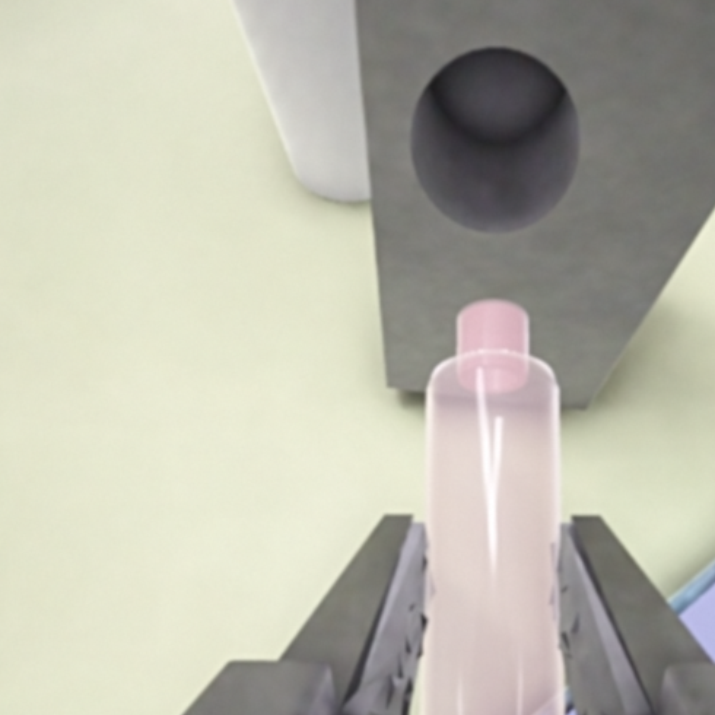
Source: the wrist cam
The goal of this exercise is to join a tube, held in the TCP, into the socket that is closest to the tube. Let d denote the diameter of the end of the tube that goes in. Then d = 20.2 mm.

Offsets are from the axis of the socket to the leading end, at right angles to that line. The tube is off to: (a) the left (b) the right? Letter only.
b

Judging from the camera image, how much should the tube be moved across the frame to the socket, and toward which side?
0.6 mm toward the left

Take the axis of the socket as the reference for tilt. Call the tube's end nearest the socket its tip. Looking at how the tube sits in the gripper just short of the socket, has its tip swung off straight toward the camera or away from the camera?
Its tip has swung 12° toward the camera.

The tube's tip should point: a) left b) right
b

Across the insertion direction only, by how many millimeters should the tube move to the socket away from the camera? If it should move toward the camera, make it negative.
-11.8 mm
